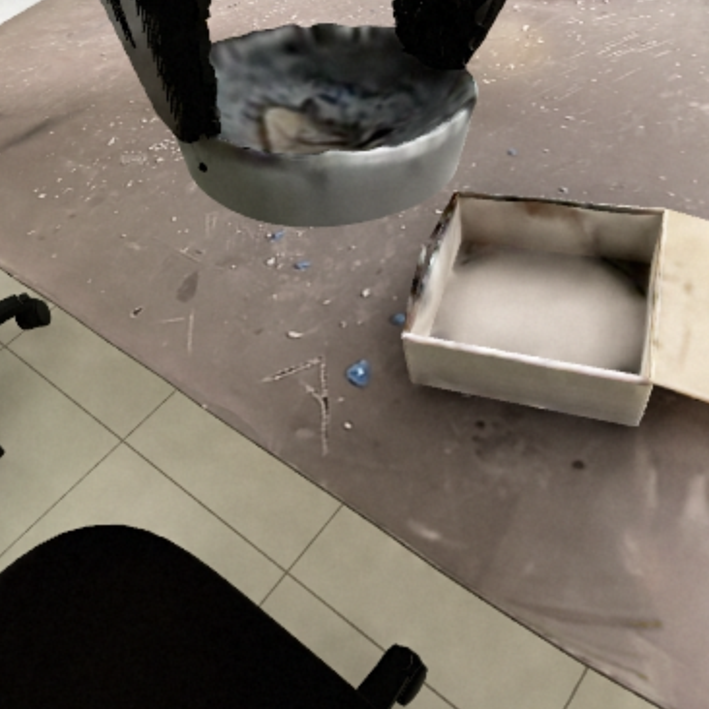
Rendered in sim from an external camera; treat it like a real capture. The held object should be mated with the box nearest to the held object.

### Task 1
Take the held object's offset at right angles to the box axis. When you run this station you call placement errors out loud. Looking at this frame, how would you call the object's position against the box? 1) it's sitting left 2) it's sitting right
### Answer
1
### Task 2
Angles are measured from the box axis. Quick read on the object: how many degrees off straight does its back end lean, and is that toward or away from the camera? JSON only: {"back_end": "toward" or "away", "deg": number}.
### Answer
{"back_end": "away", "deg": 6}
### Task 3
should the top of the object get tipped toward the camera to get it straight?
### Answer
yes
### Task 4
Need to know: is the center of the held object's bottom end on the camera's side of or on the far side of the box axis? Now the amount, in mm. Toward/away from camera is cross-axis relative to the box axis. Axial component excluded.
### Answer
8.5 mm to the camera's side
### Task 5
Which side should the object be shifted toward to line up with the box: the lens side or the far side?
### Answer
the far side
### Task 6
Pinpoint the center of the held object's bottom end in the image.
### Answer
[322, 153]
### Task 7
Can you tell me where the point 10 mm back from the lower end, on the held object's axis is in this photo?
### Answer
[319, 99]
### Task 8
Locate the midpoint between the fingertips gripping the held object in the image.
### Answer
[318, 99]
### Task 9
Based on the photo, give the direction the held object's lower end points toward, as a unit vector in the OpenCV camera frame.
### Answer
[0.00, 0.69, 0.73]
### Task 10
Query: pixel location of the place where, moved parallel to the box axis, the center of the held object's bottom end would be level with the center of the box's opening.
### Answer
[361, 314]
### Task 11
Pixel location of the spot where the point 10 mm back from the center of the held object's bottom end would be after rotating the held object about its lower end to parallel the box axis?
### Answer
[309, 103]
